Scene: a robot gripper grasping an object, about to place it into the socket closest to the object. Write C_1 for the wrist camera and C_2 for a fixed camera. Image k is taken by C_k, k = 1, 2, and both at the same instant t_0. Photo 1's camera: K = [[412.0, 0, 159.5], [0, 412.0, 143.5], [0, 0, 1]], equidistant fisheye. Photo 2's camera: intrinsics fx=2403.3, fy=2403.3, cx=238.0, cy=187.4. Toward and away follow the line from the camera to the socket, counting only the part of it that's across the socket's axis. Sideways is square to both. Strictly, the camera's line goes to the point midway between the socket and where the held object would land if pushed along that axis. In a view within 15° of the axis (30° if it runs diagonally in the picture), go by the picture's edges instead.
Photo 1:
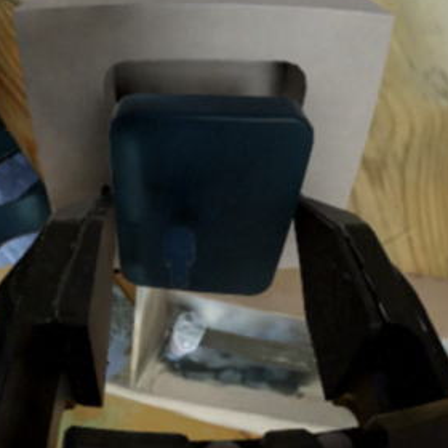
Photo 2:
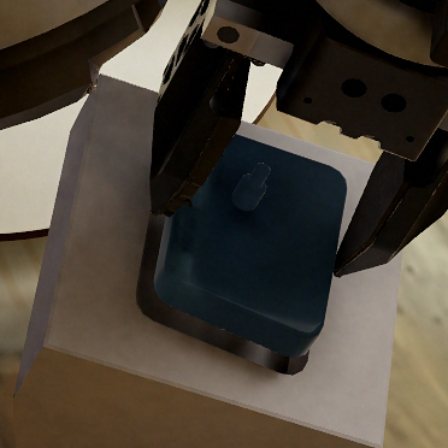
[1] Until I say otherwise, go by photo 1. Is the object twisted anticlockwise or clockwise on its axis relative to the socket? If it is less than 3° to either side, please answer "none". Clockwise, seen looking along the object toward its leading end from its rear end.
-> none

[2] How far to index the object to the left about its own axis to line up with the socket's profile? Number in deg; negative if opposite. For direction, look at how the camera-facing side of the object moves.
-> +1

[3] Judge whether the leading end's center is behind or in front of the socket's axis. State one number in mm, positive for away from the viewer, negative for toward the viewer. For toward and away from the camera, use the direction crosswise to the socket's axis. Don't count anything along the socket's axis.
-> +3.4

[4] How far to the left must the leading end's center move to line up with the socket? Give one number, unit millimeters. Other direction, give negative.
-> -0.4

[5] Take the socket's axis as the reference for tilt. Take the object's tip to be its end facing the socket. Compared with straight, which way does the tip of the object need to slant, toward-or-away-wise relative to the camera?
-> Toward the camera

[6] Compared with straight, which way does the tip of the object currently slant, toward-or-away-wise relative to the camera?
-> Away from the camera
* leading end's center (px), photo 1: (204, 196)
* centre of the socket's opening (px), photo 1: (203, 168)
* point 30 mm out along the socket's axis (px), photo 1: (210, 249)
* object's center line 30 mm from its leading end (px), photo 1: (211, 282)
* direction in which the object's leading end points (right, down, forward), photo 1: [0.03, -0.51, 0.86]
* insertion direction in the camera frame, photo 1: [0.03, -0.55, 0.83]
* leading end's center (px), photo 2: (245, 250)
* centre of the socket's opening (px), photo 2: (236, 255)
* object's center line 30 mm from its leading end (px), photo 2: (285, 185)
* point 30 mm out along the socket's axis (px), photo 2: (276, 196)
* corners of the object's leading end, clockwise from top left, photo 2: (180, 139), (336, 193), (313, 364), (146, 310)
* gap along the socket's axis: 7.9 mm
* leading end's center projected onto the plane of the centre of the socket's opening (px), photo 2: (235, 265)
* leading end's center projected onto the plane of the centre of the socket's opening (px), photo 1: (202, 178)
